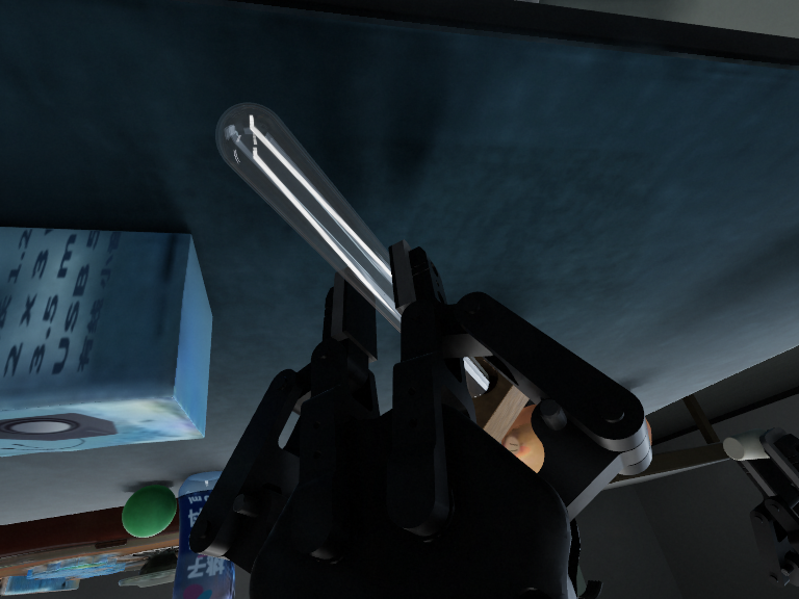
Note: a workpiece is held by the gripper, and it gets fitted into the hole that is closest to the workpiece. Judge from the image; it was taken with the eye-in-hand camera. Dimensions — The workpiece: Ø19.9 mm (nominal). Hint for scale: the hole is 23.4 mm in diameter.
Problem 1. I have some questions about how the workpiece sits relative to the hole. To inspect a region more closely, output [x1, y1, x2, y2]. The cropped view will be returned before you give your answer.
[420, 330, 530, 440]
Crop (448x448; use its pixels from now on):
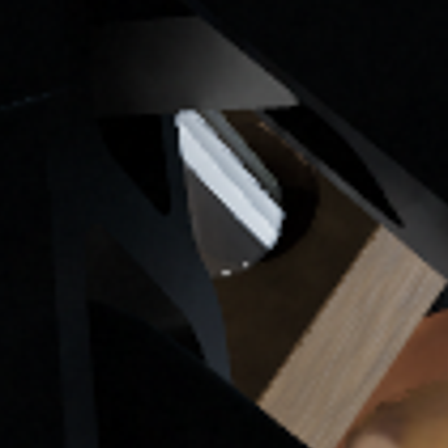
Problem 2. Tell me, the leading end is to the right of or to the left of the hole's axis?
left
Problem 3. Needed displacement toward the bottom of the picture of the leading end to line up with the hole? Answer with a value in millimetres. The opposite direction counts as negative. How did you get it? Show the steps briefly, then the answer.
Leading end at [219, 215], hole at [245, 192]
Gap along the axis ≈ 14.2 mm
Pushed straight in, it lands at [239, 238]
Its miss has a component of 44.8 px toward the bottom of the picture
Scale that way ≈ 6.12 px/mm
Offset = 44.8 / 6.12 = 7.3 mm
Answer: -7.3
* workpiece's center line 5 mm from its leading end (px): [208, 203]
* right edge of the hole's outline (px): [318, 184]
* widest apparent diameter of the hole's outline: 146 px
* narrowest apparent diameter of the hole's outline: 140 px
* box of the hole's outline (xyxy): [173, 122, 318, 264]
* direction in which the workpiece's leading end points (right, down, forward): [0.46, 0.51, 0.73]
